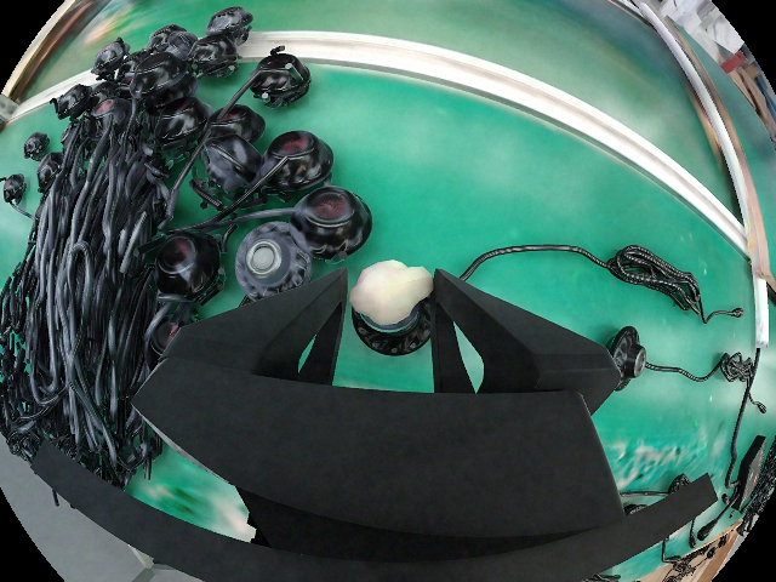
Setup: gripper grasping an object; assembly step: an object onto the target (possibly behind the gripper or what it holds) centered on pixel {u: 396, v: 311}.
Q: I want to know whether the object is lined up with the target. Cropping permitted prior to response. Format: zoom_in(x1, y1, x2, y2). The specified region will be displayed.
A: zoom_in(320, 240, 450, 370)
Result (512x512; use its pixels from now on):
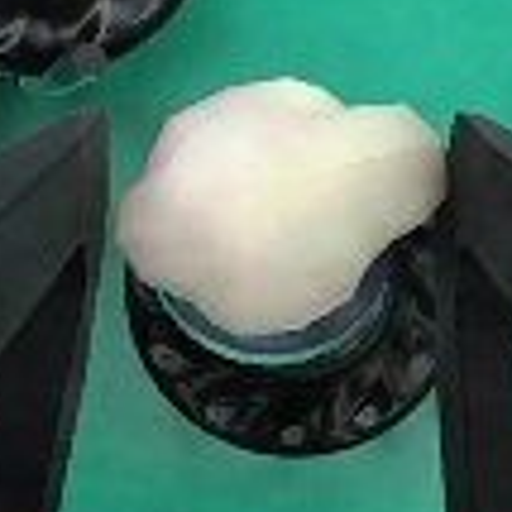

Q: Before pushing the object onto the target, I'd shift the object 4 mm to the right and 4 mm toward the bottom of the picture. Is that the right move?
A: Not yet. Tilt the object's rear end 11 deg toward the bottom of the picture, pivoting on its leading end. Then make that move, and push it straight on.
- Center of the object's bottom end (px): (269, 242)
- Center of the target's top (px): (303, 282)
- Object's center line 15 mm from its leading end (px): (275, 199)
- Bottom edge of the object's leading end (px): (270, 365)
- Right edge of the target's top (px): (389, 282)
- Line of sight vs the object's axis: 15 deg
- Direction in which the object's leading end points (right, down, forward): [-0.03, 0.29, 0.96]
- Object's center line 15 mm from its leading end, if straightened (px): (275, 230)
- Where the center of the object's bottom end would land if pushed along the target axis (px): (266, 248)
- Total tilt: 11 deg
